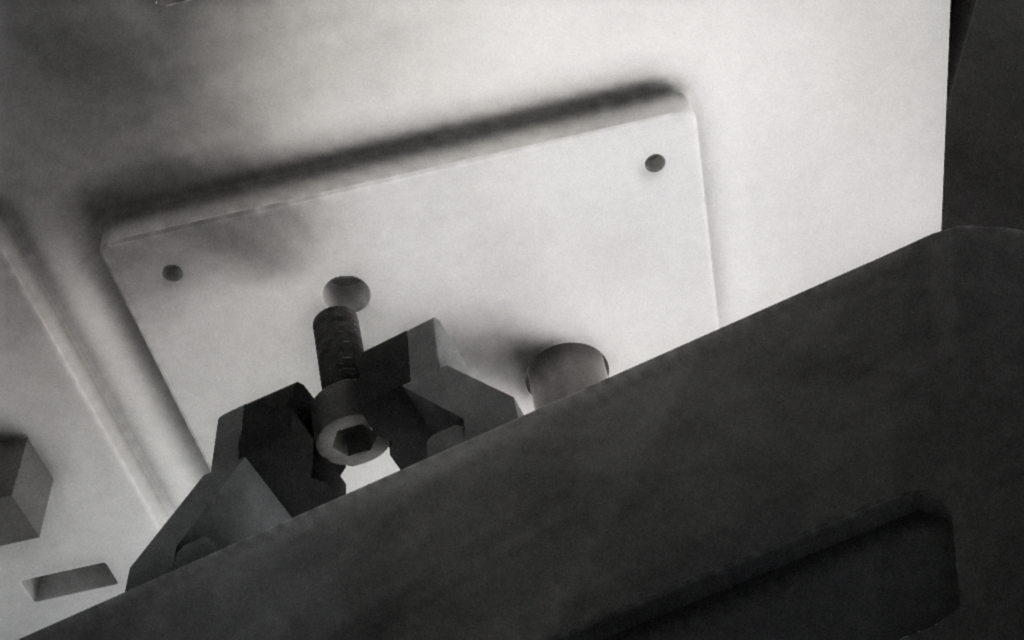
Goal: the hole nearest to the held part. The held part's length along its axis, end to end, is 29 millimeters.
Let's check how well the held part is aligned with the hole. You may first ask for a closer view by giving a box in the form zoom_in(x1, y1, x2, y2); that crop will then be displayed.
zoom_in(200, 160, 520, 480)
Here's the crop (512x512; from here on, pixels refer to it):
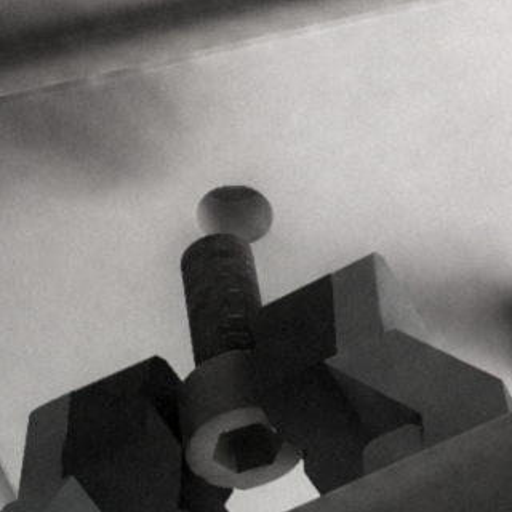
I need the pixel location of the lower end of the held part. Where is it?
(216, 258)
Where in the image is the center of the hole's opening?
(233, 216)
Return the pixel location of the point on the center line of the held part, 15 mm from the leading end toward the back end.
(232, 354)
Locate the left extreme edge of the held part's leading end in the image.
(179, 261)
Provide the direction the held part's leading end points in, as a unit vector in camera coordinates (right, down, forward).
[-0.21, -0.68, 0.70]
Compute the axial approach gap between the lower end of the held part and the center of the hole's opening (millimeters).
12.8
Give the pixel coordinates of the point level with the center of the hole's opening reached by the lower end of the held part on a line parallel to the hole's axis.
(216, 191)
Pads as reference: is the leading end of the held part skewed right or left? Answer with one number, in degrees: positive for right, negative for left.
-0.1
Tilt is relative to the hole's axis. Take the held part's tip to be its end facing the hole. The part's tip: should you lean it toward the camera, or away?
away
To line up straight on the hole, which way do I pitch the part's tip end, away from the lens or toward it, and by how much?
Away from the lens, 5.1°
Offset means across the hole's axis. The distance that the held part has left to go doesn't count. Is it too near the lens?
Yes
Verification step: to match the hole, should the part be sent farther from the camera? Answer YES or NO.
YES
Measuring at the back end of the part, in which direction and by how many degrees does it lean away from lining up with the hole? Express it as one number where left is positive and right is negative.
-5.9°
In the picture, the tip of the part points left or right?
left
